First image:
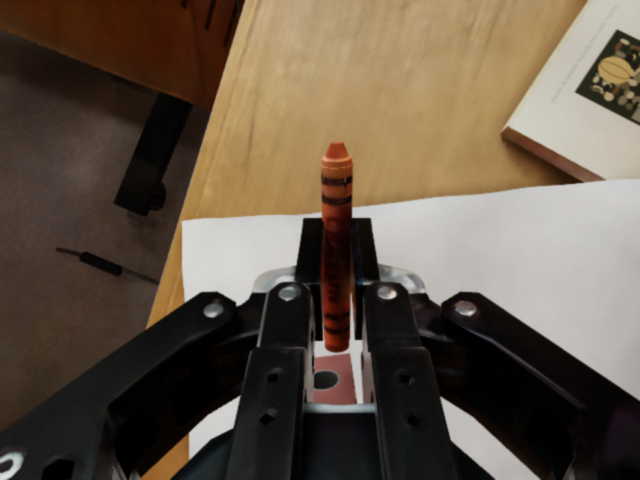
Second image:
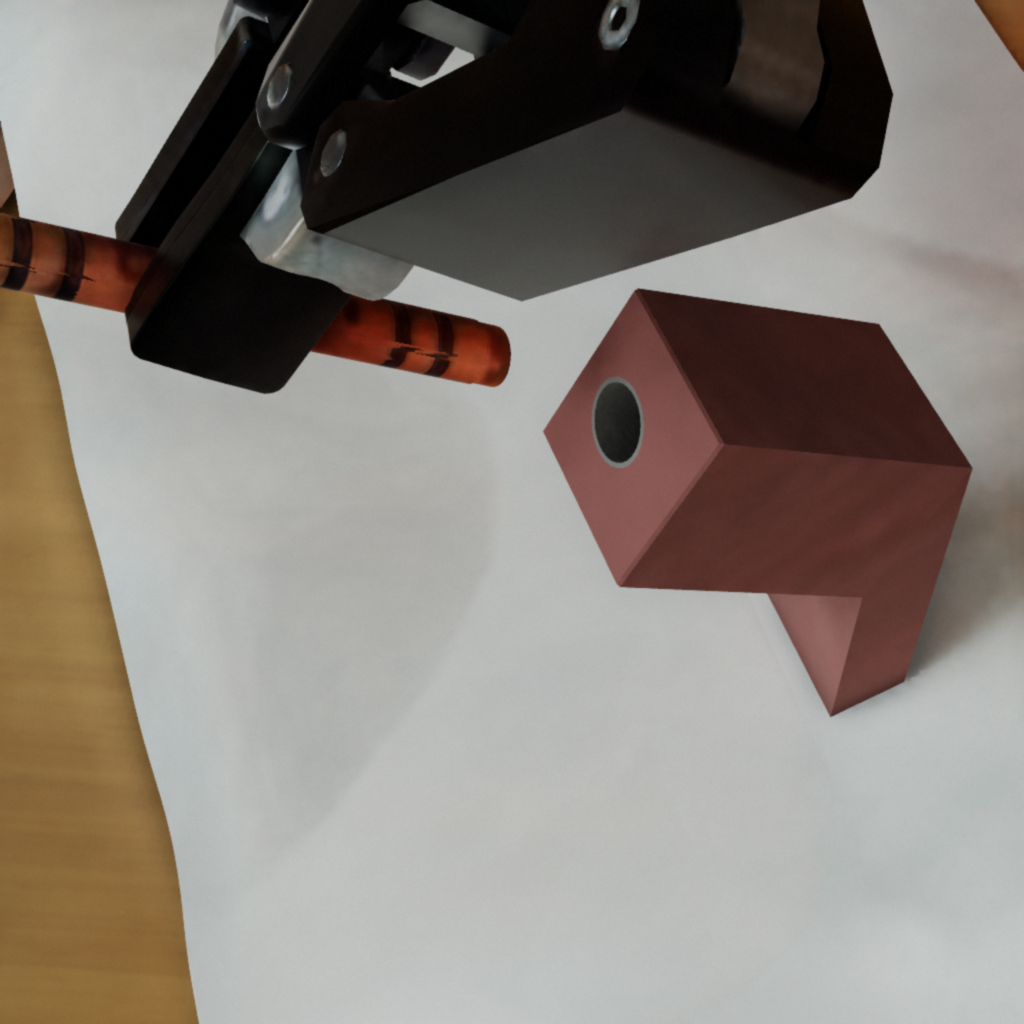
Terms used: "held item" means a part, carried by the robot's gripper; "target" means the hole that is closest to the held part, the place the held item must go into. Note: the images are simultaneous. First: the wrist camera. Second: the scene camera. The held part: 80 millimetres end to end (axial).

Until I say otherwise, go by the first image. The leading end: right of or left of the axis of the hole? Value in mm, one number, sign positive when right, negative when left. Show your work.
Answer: Leading end at [337, 346], hole at [323, 380]
Gap along the axis ≈ 18.7 mm
Pushed straight in, it lands at [342, 382]
Its miss has a component of 18.6 px right
Scale that way ≈ 2.43 px/mm
Offset = 18.6 / 2.43 = 7.7 mm
So: 7.7
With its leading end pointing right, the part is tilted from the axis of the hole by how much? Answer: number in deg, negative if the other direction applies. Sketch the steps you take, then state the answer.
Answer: Leading end at [337, 346]
50 mm back along its center line: [336, 231]
If it were straight, that would be at [319, 231]
The difference has a component of 17.4 px right
At about 2.95 px/mm, that's 17.4 / 2.95 = 5.9 mm
Its rear end leans asin(5.9 / 50) = 7° that way, so its leading end points left
So: -7
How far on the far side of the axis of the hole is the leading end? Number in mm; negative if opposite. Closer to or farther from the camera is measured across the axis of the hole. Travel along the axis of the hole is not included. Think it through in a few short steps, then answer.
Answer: The first image: leading end at [337, 346], hole at [323, 380]
The second image: leading end at [498, 357], hole at [617, 422]
Let g be the gap along the axis, d the offset away from the first image's camera, and s the offset to the right in the first image
s ≈ 7.7 mm
In the first image it looks 11.1 mm out along the axis: 0.72 g + 0.69 d - 0.02 s = 11.1
In the second image it looks -7.4 mm across the axis (down is positive): 0.79 d - 0.61 s = -7.4
Solving: g = 18.9 mm, d = -3.4 mm
So: -3.4
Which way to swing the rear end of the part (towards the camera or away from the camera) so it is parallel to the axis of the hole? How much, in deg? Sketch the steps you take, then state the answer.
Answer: If it were straight, the part would be seen about 50° from end-on
It's seen about 50° from end-on
Its rear end leans 50 - 50 = 0°
So: 0°
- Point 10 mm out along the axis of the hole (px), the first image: [320, 361]
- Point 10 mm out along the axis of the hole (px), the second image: [560, 416]
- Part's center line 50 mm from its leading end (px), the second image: [157, 284]
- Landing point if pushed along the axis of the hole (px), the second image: [606, 370]
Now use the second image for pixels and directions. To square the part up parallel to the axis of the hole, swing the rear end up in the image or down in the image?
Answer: Down
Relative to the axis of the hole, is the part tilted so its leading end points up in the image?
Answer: No
